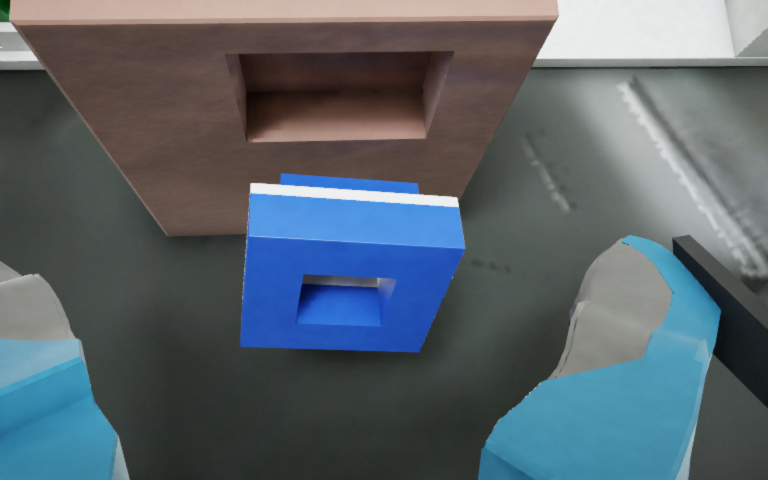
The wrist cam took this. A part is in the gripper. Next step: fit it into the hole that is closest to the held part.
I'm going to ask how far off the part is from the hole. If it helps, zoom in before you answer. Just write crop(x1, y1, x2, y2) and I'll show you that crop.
crop(150, 0, 580, 430)
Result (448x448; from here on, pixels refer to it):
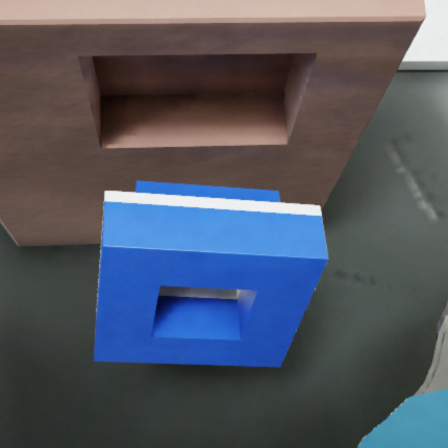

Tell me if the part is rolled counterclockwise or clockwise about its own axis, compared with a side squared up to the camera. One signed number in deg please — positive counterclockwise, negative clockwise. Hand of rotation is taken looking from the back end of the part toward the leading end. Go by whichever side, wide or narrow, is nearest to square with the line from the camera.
-9.3

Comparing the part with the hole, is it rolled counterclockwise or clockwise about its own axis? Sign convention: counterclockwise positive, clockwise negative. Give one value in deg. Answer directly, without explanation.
-7.5

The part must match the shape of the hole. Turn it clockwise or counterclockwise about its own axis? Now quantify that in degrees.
7.5 degrees counterclockwise

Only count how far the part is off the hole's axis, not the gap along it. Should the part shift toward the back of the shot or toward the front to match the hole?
Toward the front

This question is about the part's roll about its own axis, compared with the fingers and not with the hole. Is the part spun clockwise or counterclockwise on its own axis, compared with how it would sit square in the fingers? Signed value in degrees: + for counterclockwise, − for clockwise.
-9.1

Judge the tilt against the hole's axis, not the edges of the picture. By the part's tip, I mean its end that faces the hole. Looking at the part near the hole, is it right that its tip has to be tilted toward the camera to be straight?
Yes

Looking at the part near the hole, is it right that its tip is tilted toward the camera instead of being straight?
No

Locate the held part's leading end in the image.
[199, 229]

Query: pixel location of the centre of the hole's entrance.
[196, 106]

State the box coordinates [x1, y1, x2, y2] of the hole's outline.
[77, 53, 317, 148]

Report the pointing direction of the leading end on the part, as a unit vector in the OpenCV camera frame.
[-0.06, -0.80, 0.60]

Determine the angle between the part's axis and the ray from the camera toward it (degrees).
51.7

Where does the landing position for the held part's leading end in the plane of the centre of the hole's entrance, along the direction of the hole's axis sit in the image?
[195, 140]

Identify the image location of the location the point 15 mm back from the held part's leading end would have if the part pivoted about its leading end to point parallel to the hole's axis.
[201, 293]

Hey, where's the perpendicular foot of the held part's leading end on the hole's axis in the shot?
[201, 203]

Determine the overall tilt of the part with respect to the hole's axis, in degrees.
21.8
